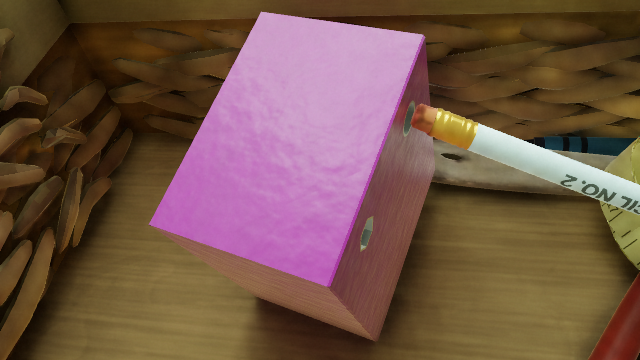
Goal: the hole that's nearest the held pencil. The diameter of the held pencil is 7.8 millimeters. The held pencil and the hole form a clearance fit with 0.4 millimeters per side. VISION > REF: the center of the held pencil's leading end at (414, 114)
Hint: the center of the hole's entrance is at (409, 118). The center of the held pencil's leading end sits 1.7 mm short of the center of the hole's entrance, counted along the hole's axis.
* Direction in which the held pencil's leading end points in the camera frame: [-0.93, -0.36, 0.00]
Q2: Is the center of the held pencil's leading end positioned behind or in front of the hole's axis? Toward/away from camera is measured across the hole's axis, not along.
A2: In front
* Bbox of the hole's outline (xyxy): [404, 102, 414, 134]
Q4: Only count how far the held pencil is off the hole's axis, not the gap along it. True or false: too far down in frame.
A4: False
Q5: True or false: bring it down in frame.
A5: True
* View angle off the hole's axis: 77°
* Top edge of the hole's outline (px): (412, 102)
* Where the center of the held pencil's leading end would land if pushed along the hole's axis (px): (408, 113)
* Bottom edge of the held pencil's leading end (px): (409, 126)
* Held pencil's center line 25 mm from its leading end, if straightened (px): (513, 134)
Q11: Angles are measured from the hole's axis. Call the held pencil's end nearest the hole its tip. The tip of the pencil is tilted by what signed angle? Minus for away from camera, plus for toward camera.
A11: +20°
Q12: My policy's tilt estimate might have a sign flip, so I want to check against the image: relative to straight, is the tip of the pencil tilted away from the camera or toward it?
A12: The tip is tilted toward the camera.
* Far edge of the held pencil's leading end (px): (413, 113)
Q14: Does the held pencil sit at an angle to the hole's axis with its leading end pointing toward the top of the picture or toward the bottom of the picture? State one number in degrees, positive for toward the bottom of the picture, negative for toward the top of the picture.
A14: -9
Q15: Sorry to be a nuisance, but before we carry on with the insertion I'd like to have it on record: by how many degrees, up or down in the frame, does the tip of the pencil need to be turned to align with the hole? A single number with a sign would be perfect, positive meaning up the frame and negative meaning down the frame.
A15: -9°
